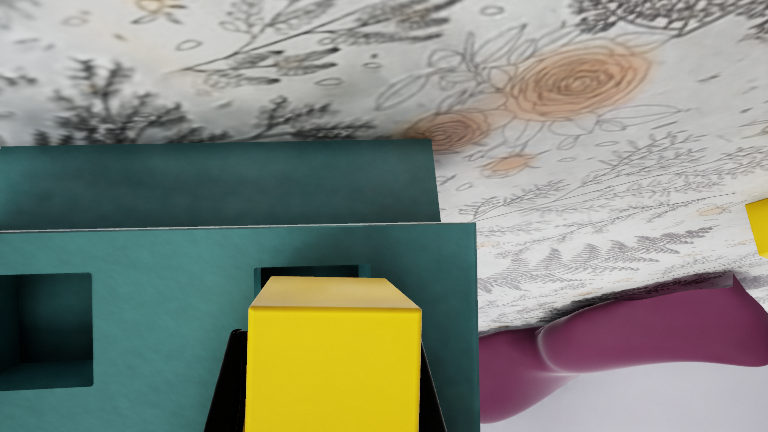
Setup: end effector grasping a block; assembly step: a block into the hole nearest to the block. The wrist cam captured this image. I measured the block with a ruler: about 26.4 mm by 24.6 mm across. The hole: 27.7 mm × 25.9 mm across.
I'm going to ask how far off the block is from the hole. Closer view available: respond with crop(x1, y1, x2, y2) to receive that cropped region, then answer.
crop(190, 162, 460, 432)
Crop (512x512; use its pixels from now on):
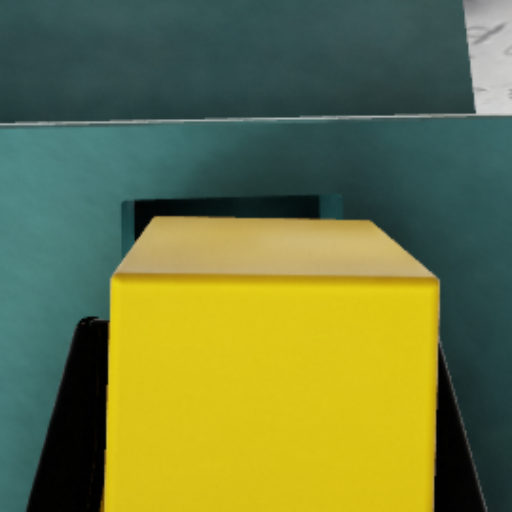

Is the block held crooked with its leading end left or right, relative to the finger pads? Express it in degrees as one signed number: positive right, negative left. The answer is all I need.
0

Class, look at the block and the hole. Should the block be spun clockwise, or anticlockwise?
anticlockwise

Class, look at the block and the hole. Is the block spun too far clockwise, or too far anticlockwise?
clockwise

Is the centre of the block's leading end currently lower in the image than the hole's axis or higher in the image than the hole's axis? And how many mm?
lower, 1.4 mm

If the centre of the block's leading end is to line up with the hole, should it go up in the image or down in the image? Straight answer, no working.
up

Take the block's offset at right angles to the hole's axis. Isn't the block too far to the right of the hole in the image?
Yes

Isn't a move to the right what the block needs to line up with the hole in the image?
No

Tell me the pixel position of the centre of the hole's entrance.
(234, 300)

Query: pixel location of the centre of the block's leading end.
(260, 319)

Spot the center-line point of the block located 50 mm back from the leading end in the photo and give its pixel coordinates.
(274, 430)

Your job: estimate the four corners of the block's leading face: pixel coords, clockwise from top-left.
(152, 215), (372, 219), (366, 422), (146, 421)

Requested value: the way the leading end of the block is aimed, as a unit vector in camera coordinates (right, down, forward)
[-0.11, 0.00, 0.99]

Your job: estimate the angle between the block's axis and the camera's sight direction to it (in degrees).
10 degrees

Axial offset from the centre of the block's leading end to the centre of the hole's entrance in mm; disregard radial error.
Unclear from nearly end-on: probably 1 to 18 mm. A look from the side would settle it.

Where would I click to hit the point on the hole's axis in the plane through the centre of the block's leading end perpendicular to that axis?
(236, 308)

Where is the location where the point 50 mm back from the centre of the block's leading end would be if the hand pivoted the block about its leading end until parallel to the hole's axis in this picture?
(292, 426)

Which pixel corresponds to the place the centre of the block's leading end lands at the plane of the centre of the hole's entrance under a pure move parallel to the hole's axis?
(257, 311)
